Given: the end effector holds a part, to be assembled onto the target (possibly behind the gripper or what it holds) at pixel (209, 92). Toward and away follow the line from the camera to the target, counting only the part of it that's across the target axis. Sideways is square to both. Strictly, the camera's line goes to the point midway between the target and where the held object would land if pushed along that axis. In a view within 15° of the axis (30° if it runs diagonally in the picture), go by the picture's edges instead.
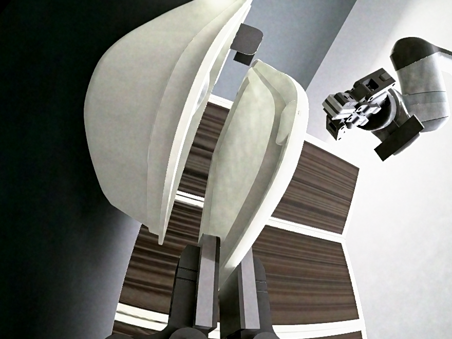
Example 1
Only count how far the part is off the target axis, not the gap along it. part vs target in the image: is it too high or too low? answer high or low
low

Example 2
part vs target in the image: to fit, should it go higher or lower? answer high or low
high
